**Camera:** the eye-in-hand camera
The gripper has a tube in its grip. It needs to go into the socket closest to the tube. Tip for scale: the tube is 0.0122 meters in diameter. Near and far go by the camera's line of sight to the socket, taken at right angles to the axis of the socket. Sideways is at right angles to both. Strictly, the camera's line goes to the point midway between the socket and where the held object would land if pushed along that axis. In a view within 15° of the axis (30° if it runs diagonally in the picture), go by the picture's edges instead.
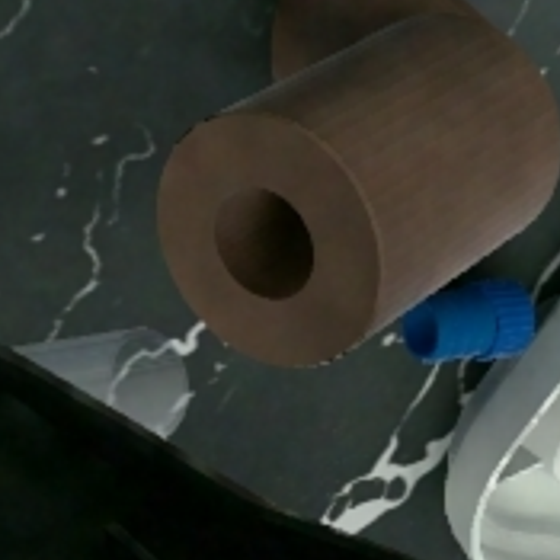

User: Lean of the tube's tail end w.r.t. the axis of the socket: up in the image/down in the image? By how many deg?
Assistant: Up, 16°
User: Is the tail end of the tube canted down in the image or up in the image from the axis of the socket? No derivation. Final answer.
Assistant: Up
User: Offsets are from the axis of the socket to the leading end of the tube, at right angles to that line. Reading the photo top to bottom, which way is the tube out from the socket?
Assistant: Toward the bottom
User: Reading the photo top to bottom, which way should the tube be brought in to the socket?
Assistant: Toward the top
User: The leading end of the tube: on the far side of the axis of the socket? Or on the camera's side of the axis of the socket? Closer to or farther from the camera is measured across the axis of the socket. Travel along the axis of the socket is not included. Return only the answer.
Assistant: Far side
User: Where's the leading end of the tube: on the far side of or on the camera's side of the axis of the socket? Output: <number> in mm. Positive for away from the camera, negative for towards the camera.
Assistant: 11
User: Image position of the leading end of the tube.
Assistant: (146, 383)
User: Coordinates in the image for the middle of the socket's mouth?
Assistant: (262, 243)
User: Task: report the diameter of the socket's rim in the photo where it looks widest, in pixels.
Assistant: 120 px
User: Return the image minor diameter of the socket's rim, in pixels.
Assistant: 90 px
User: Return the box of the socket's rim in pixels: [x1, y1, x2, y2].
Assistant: [214, 186, 313, 299]
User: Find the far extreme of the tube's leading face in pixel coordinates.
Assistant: (111, 403)
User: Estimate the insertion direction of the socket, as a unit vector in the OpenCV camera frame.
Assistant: [0.67, -0.40, 0.63]
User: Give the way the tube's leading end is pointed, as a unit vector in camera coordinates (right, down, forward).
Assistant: [0.75, -0.13, 0.65]
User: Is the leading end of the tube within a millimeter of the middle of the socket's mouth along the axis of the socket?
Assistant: No
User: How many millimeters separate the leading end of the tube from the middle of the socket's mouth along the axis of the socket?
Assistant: 15 mm
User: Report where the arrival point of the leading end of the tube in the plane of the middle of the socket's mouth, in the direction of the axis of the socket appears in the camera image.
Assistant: (228, 331)
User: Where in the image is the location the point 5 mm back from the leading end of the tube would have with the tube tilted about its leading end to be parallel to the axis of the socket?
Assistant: (117, 402)
